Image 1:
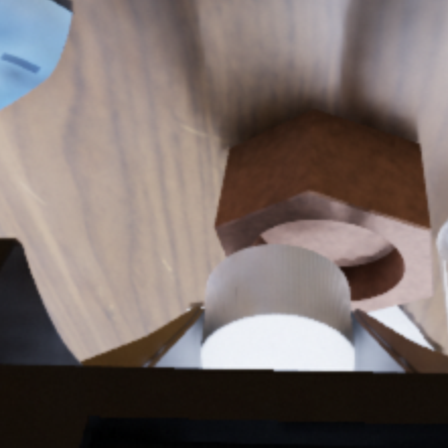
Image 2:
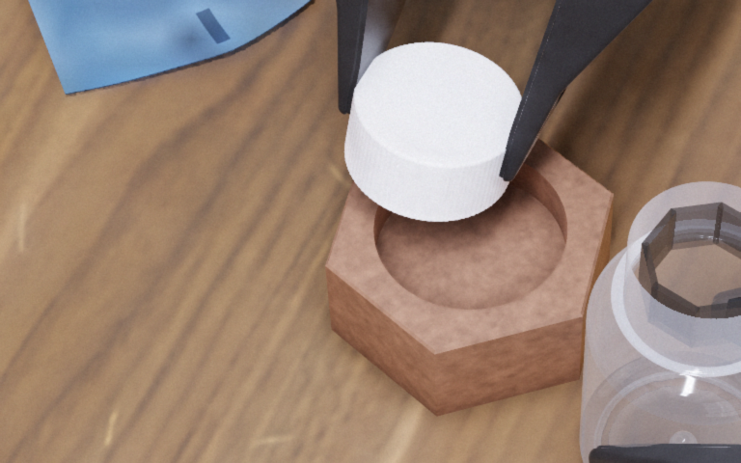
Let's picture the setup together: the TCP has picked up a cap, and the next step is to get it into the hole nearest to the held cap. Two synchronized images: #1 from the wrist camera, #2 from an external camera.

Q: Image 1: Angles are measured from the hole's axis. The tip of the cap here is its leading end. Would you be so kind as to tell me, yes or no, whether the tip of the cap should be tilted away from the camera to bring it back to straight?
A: No
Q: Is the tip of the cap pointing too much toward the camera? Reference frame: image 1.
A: No
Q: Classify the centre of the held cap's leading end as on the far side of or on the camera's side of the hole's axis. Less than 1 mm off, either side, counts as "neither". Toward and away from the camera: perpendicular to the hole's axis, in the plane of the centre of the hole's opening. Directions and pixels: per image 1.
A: camera's side
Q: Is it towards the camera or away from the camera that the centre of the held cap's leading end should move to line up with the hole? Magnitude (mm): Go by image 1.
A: 5.6 mm away
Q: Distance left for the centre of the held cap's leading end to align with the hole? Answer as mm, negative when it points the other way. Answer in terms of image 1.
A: -12.5
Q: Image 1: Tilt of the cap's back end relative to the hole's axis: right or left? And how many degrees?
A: 5.6° right
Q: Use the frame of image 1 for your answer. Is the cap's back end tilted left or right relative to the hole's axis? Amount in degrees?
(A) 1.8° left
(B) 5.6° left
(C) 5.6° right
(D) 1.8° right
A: C
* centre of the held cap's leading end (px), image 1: (277, 293)
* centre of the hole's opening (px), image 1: (326, 263)
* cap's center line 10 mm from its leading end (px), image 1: (277, 332)
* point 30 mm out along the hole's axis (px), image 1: (322, 389)
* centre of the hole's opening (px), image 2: (470, 228)
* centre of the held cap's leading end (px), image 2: (428, 158)
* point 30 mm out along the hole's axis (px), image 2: (469, 147)
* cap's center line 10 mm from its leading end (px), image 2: (434, 127)
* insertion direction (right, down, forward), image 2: [0.04, 0.56, 0.82]
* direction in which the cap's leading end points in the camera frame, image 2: [-0.12, 0.65, 0.75]
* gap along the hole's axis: 12.2 mm
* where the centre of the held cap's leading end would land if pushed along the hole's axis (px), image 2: (429, 190)
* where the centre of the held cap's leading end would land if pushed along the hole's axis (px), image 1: (281, 248)
